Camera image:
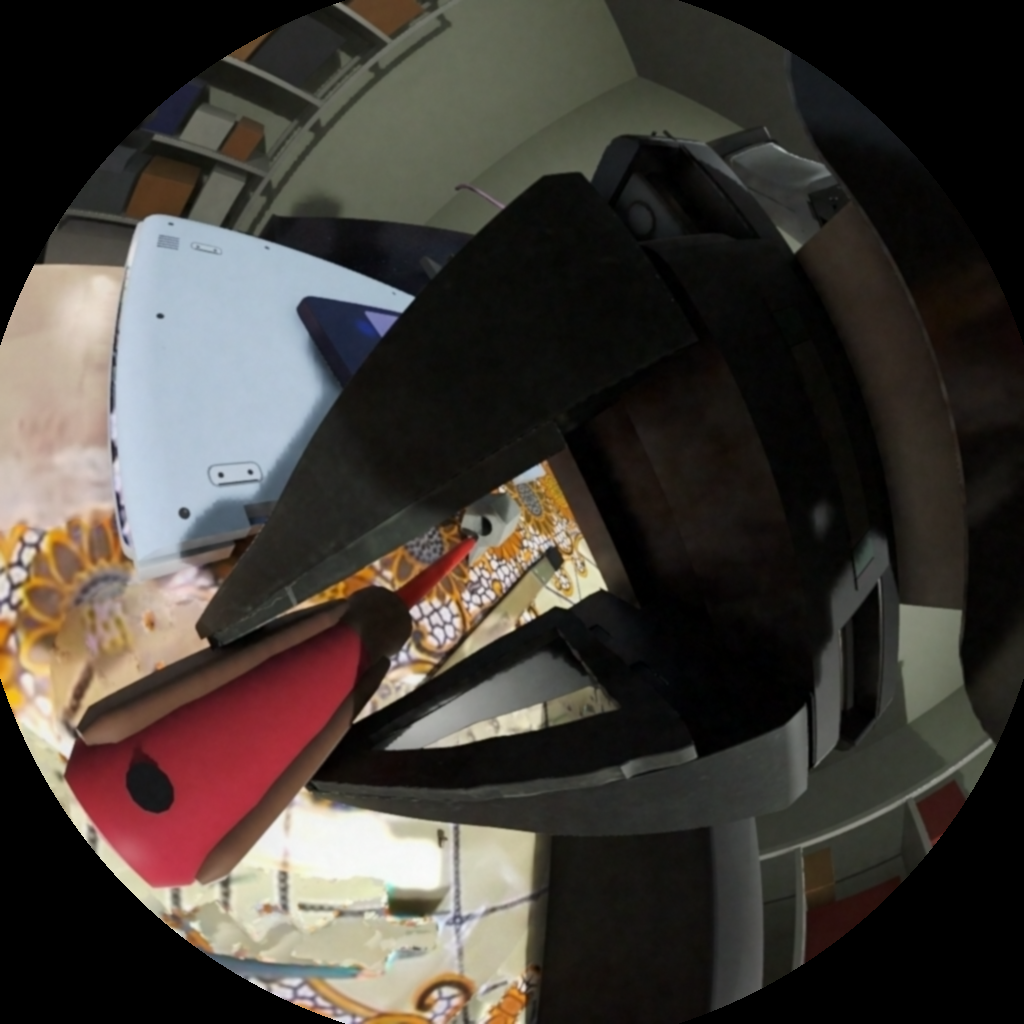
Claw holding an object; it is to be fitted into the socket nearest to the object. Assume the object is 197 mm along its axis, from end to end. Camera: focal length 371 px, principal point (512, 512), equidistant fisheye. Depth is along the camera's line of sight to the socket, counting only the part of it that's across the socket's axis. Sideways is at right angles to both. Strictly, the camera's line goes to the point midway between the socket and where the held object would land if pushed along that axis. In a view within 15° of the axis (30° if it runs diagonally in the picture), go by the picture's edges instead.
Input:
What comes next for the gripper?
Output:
Tilt the object's back end 14° further from the camera, pivoting on its leading end. Move the object 2.6 mm toward the top of the picture and 5.6 mm nearer to the camera. Then slide it straight in.
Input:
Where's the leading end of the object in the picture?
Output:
(477, 536)
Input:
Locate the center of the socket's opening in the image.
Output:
(482, 526)
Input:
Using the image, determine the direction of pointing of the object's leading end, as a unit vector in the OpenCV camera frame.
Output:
[0.17, -0.13, 0.98]
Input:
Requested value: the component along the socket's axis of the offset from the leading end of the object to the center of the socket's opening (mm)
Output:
1.5 mm
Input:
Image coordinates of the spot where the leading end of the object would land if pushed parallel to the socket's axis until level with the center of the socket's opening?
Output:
(478, 535)
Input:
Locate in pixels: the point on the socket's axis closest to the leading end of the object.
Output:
(481, 527)
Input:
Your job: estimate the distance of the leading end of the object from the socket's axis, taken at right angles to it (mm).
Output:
6.2 mm
